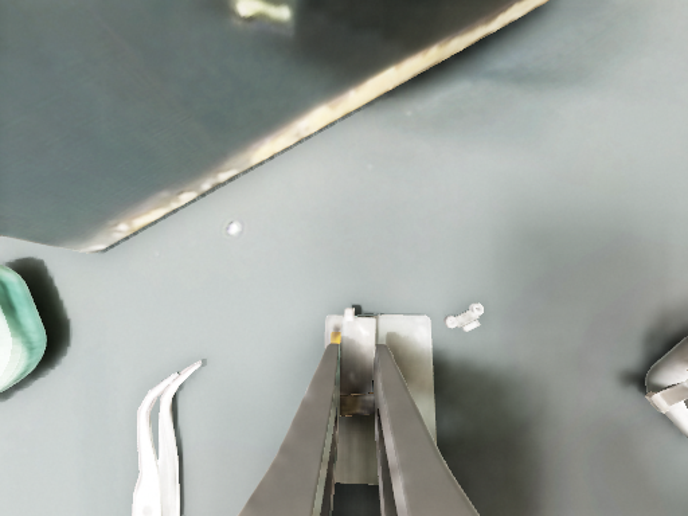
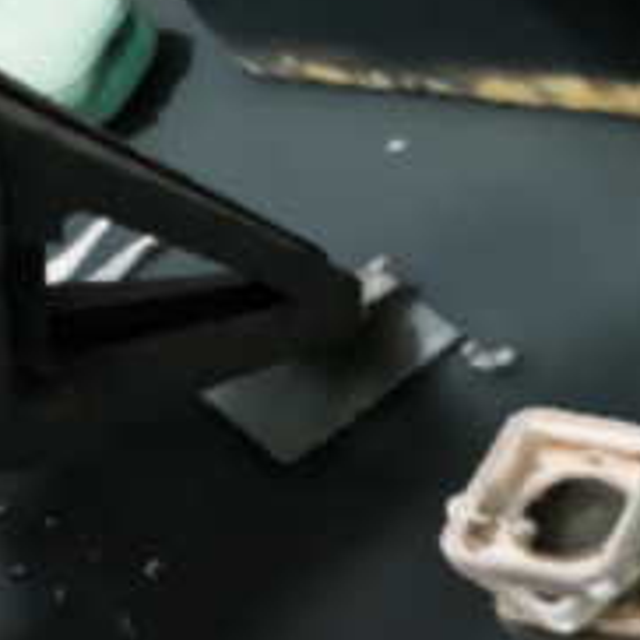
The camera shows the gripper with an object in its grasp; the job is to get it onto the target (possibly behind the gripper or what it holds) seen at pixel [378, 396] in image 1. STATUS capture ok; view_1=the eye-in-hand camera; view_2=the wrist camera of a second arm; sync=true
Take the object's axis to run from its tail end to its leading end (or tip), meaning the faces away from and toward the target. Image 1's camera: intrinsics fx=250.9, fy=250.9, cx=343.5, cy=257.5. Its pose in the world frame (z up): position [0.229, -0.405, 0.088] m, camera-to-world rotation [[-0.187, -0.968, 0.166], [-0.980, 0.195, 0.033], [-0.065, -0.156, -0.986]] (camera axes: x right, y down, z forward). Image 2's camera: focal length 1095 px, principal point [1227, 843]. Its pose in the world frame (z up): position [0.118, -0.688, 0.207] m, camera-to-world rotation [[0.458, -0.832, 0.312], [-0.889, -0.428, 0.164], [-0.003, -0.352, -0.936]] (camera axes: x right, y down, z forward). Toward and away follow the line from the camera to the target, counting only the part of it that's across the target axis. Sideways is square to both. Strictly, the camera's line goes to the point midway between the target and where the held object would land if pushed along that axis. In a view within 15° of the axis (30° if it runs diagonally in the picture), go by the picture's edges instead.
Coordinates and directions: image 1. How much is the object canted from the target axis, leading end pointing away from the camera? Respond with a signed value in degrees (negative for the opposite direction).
0
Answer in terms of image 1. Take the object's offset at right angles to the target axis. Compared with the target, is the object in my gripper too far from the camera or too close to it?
It's too close to the camera.
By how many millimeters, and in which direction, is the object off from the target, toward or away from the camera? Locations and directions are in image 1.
11 mm toward the camera
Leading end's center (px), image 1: [356, 362]
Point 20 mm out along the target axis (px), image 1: [384, 428]
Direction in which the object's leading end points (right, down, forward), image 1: [0.04, 0.16, 0.99]
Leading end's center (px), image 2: [344, 315]
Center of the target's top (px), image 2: [331, 362]
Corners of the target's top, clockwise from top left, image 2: [197, 391], [373, 266], [462, 333], [284, 466]
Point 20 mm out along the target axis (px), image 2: [262, 293]
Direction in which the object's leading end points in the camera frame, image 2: [-0.02, 0.34, 0.94]
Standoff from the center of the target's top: 2 mm
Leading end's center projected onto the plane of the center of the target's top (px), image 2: [350, 322]
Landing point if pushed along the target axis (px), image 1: [357, 360]
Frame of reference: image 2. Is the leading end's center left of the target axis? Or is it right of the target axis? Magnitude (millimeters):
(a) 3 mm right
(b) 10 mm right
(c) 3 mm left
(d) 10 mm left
b
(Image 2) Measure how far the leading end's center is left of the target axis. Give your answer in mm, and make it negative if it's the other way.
-10
